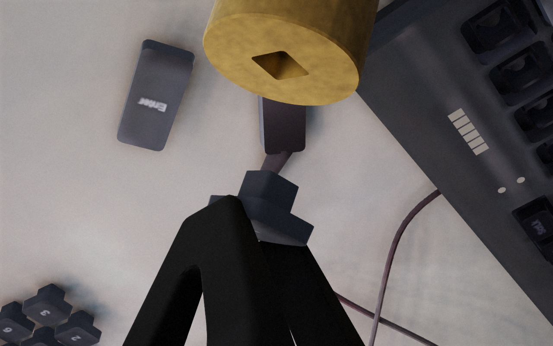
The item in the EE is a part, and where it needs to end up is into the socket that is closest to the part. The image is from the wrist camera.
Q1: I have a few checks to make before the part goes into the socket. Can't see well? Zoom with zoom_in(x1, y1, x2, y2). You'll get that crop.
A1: zoom_in(140, 10, 440, 310)
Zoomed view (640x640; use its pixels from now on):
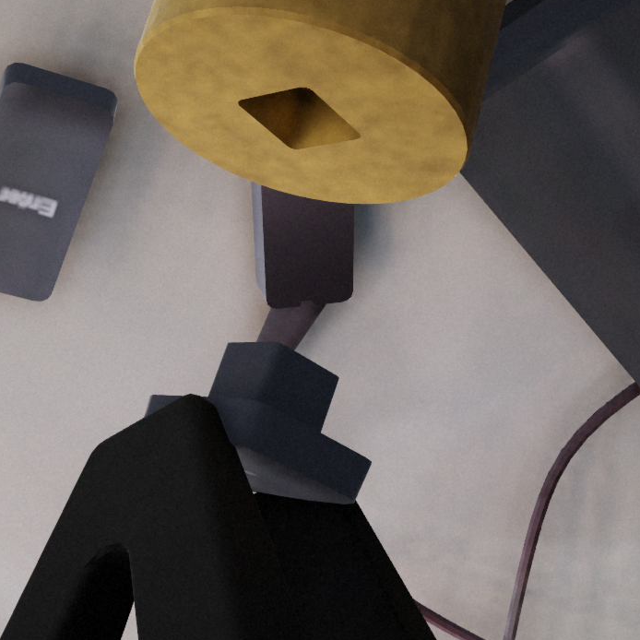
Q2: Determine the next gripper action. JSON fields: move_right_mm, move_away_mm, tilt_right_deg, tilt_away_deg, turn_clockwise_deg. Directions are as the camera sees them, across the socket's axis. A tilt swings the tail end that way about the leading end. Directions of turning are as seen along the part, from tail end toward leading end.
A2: {"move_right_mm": -4.9, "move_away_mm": -3.2, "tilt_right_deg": 4, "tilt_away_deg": -4, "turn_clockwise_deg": 8}
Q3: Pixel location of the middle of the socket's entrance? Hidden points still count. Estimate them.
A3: (299, 119)
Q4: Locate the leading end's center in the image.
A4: (282, 360)
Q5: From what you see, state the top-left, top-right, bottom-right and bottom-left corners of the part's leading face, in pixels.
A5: (224, 342), (278, 341), (342, 378), (286, 378)
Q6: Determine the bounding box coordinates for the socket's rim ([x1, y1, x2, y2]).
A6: [234, 85, 364, 150]
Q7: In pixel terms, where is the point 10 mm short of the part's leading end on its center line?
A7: (249, 456)
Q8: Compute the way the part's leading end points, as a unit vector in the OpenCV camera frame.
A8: [0.32, -0.91, 0.27]
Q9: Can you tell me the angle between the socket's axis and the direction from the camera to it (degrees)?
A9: 61.2
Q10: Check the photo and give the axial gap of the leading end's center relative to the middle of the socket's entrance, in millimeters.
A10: 24.0
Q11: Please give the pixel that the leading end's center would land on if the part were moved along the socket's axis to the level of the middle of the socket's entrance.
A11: (341, 147)
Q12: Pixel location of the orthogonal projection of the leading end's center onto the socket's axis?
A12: (236, 336)
